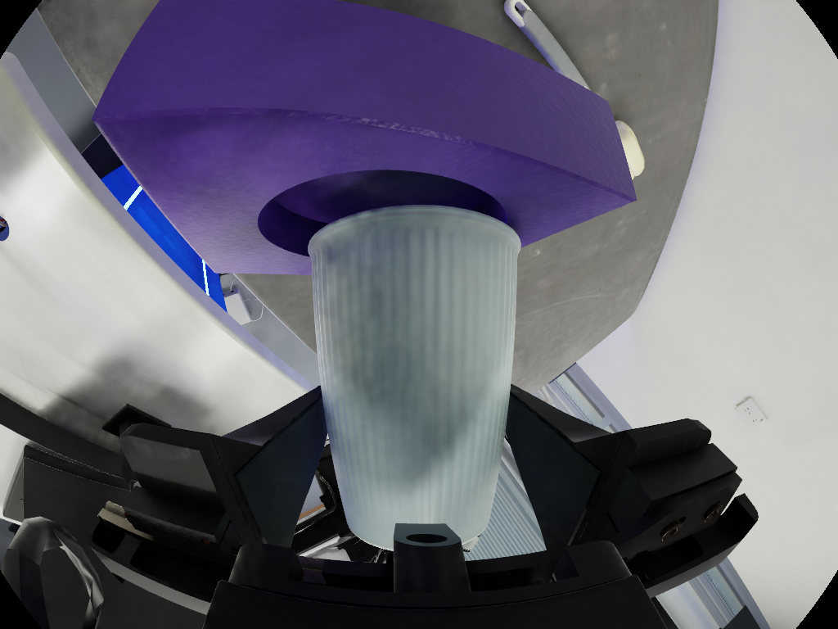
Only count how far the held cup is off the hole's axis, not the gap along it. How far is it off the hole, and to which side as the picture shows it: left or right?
12.0 mm to the right
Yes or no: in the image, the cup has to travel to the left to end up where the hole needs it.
Yes
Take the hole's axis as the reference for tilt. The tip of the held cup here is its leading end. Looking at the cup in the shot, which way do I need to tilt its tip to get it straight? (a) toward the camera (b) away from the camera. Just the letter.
a
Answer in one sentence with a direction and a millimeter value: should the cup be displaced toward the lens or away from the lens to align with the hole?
It should be displaced 12.6 mm toward the lens.
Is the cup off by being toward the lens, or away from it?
Away from the lens, 12.6 mm.
